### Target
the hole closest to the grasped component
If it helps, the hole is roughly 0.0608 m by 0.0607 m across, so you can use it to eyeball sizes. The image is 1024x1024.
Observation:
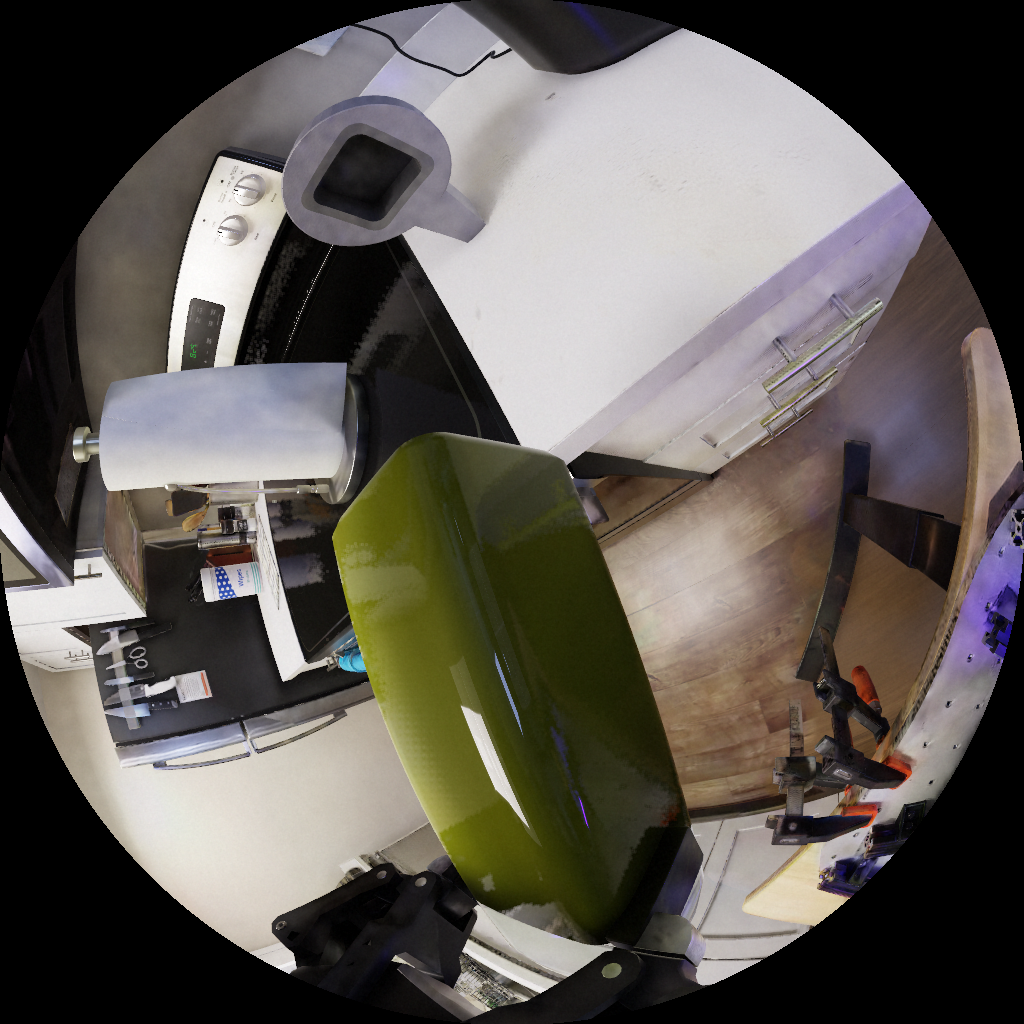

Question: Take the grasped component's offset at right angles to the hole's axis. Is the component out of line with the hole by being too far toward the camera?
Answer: Yes

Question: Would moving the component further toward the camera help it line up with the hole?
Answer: No

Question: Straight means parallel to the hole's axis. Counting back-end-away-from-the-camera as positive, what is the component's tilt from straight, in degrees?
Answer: -4 degrees

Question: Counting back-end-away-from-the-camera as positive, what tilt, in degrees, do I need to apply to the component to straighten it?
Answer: 4 degrees

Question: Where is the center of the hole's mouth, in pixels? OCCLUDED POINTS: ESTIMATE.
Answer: [366, 180]

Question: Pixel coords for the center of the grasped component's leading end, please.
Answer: [444, 490]

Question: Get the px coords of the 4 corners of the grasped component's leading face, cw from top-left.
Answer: [414, 424], [564, 452], [459, 523], [328, 530]

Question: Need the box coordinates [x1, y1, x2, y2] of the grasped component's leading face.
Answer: [328, 424, 564, 530]

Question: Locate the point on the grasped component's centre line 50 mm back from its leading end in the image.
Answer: [499, 657]

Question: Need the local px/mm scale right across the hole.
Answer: 1.5

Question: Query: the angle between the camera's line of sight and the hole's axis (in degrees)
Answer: 21°

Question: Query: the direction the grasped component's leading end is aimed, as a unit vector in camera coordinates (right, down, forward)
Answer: [-0.33, -0.91, 0.26]

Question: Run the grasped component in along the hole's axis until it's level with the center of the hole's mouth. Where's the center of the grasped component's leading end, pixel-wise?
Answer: [366, 175]

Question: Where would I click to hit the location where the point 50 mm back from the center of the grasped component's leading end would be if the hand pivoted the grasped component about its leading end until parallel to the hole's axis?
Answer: [499, 655]
